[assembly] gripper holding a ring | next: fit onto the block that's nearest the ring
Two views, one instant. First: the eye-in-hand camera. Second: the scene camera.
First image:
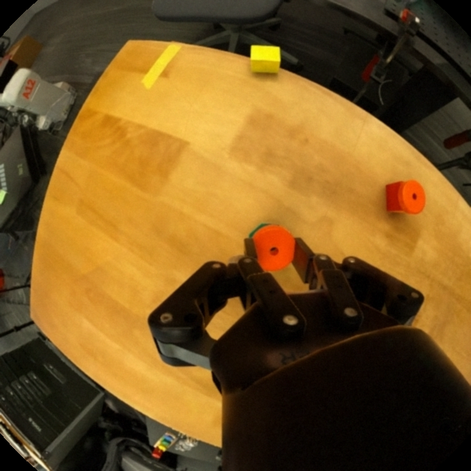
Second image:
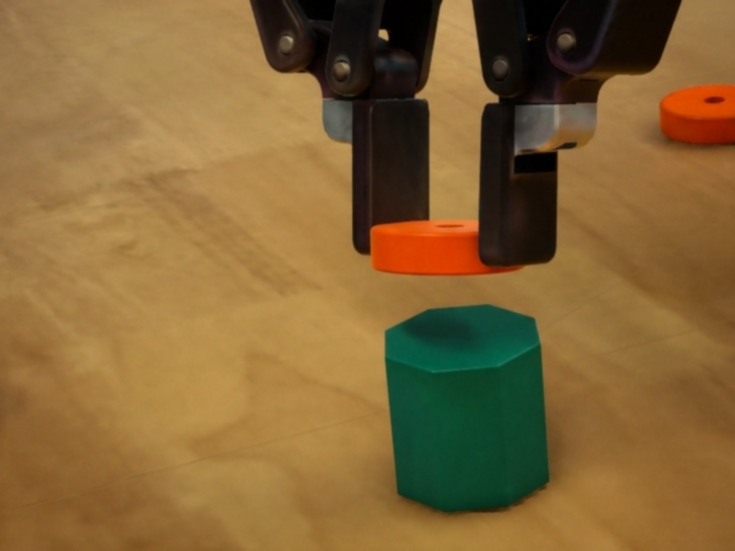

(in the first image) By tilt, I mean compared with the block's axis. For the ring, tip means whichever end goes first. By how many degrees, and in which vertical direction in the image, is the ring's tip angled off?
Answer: 15° up

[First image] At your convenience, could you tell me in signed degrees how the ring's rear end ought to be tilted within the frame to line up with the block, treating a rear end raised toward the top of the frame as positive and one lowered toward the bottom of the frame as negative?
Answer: +15°

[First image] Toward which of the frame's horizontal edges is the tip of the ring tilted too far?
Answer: Toward the top edge

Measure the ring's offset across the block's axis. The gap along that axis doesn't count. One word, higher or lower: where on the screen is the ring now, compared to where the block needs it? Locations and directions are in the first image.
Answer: higher

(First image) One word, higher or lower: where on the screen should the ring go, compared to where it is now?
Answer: lower

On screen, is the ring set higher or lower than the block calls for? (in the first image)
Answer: higher

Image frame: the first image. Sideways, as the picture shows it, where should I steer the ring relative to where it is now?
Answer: Further left

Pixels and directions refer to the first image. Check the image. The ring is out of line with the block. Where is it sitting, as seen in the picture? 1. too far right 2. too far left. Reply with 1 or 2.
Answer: 1

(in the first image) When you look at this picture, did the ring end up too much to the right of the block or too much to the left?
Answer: right

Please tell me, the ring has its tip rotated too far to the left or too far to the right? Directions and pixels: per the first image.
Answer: Too far to the left.

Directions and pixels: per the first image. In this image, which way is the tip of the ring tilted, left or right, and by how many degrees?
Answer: Left, 7 degrees

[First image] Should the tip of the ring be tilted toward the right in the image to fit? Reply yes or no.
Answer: yes
